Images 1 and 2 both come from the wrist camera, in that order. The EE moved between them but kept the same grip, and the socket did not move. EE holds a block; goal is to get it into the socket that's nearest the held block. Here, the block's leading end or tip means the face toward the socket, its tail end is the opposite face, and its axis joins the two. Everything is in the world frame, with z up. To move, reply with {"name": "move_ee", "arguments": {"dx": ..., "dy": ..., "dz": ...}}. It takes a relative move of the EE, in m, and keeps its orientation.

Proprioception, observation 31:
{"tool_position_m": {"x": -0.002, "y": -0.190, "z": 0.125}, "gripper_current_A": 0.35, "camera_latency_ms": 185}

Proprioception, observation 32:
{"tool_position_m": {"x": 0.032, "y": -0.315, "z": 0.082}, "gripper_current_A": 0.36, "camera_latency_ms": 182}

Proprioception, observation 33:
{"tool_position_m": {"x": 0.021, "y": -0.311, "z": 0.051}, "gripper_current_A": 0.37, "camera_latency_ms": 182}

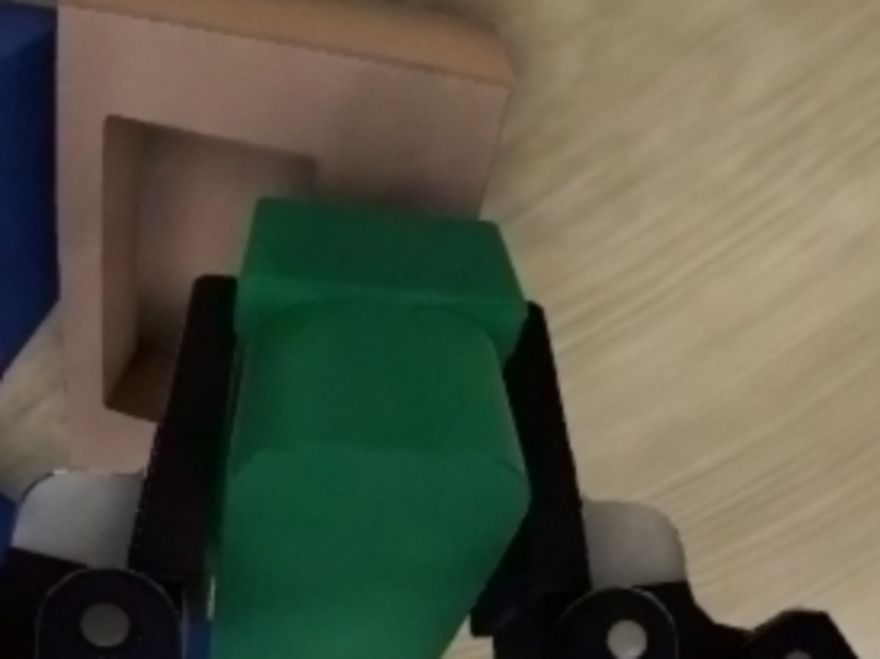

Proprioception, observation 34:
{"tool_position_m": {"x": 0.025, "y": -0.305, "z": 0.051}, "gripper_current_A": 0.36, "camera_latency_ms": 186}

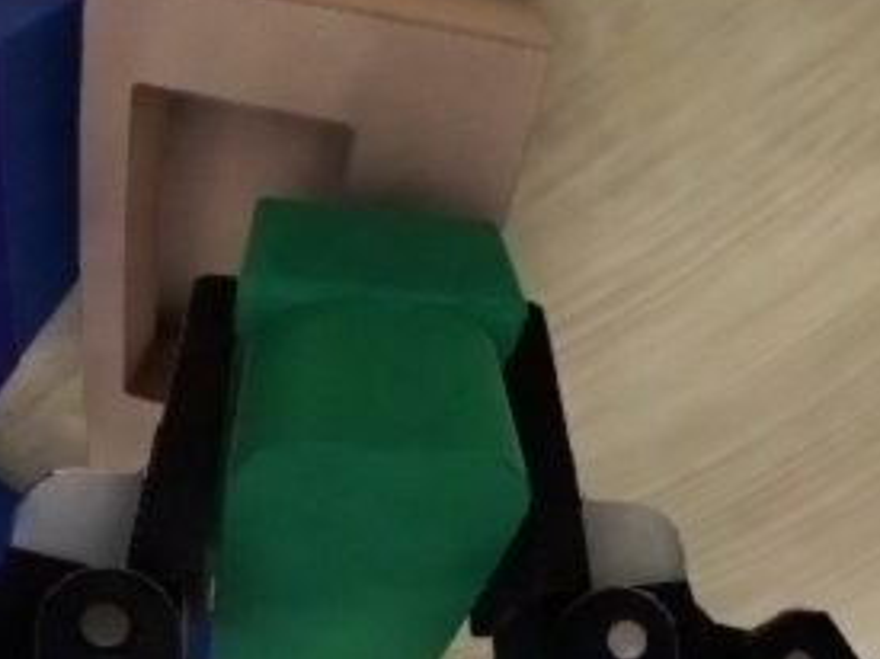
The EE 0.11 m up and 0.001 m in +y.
{"name": "move_ee", "arguments": {"dx": 0.000, "dy": 0.001, "dz": 0.110}}
